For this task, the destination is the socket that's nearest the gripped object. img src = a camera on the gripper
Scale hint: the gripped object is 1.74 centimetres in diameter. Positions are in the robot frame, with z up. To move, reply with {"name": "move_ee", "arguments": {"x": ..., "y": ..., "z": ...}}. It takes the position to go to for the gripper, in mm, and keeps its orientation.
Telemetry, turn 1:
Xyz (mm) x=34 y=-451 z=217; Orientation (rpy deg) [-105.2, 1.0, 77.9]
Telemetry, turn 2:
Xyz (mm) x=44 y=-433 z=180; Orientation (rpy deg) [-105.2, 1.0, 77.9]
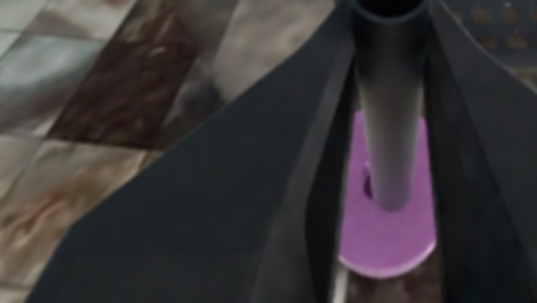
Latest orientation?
[-105.2, 1.0, 77.9]
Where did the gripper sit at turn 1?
x=34 y=-451 z=217
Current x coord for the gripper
44
